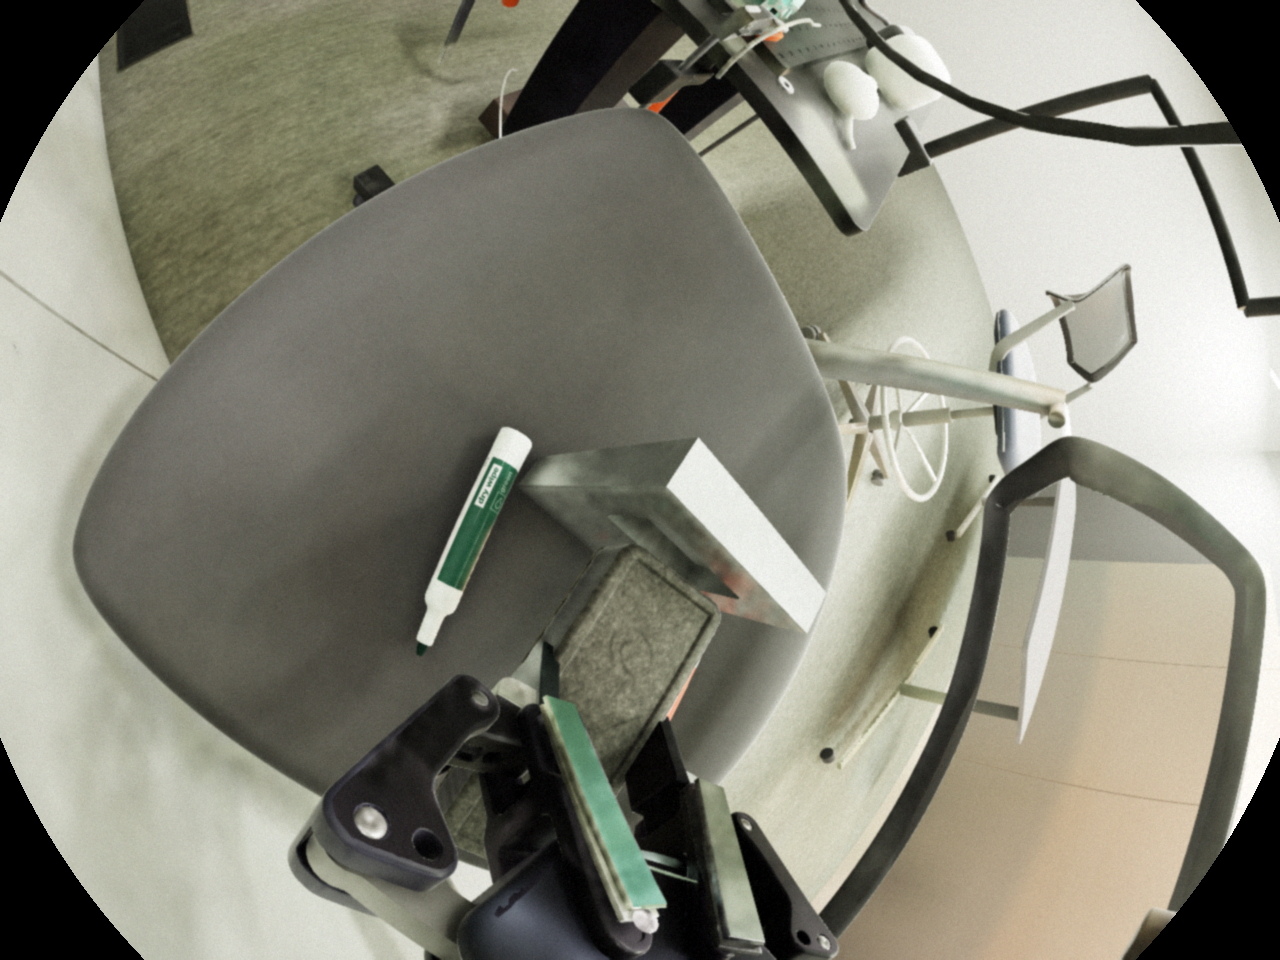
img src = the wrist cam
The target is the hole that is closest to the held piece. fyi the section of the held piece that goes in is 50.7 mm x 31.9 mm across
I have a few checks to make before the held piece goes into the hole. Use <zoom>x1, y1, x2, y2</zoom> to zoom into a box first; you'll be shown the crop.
<zoom>490, 450, 790, 750</zoom>
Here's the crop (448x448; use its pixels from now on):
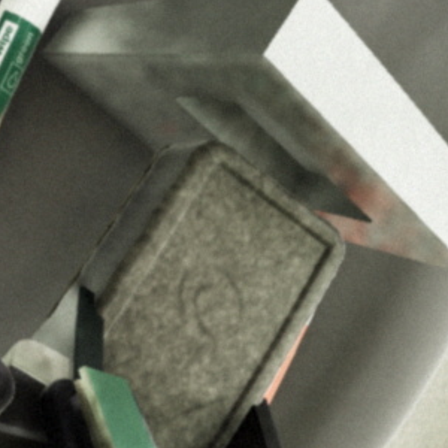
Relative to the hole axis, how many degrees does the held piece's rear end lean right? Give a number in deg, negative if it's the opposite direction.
1
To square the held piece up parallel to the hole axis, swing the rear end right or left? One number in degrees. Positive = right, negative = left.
-1
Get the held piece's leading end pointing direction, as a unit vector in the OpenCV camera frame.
[0.51, -0.77, 0.39]
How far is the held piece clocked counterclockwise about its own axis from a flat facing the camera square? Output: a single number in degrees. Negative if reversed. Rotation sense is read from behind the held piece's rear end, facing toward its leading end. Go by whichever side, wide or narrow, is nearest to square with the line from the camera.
-25
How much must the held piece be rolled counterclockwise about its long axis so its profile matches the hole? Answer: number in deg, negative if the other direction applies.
-11
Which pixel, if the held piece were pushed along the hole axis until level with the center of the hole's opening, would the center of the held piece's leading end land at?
[274, 159]
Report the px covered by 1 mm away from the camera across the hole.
1.0
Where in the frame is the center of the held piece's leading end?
[258, 186]
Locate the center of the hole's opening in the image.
[274, 161]
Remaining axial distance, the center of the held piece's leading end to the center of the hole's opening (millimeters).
8 mm
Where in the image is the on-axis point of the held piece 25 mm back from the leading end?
[209, 267]
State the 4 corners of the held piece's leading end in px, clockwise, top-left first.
[171, 139], [222, 134], [350, 233], [286, 226]
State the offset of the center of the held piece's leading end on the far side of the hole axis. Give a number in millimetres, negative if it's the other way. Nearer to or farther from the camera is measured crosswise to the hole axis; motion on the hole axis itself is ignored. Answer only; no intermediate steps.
-2
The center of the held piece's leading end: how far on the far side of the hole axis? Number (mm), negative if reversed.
-2
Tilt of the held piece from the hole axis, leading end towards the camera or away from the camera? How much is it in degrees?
2 degrees away
